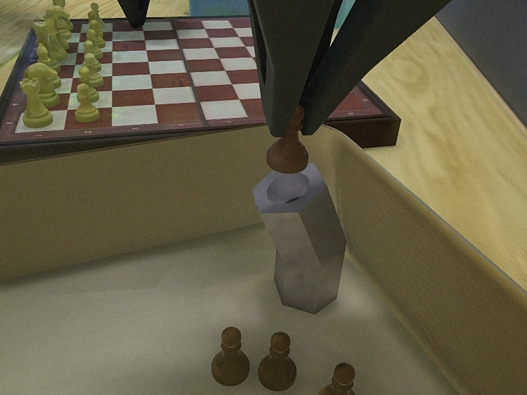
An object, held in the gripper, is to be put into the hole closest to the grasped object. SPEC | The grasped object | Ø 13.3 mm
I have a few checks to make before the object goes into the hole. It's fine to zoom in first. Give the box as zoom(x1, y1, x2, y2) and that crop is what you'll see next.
zoom(220, 100, 380, 260)
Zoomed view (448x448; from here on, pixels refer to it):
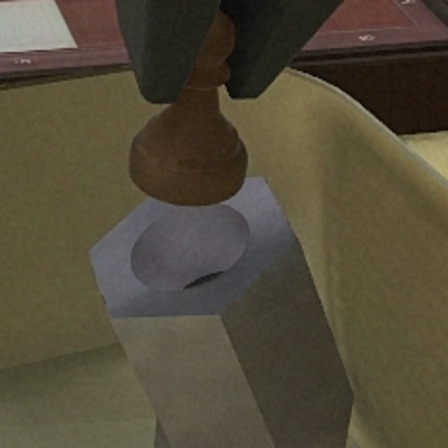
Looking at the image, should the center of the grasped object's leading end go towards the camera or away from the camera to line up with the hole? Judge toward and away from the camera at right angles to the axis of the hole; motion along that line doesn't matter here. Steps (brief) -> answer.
Leading end at [186, 175], hole at [188, 245]
Gap along the axis ≈ 16.4 mm
Pushed straight in, it lands at [228, 277]
Its miss has a component of 45.0 px towards the camera
Scale that way ≈ 5.29 px/mm
Offset = 45.0 / 5.29 = 8.5 mm
Final answer: Away
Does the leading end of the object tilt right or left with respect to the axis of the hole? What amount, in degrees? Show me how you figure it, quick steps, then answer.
Leading end at [186, 175]
10 mm back along its center line: [194, 97]
If it were straight, that would be at [158, 106]
The difference has a component of 37.0 px right
At about 9.33 px/mm, that's 37.0 / 9.33 = 4.0 mm
Its rear end leans asin(4.0 / 10) = 24° that way, so its leading end points left
Final answer: Left, 24°
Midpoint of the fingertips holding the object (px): [188, 66]
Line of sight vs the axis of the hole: 51°
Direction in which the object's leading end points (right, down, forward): [-0.06, 0.80, 0.60]
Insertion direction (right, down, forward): [0.33, 0.70, 0.63]
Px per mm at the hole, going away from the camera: 5.1
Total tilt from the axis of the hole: 23°
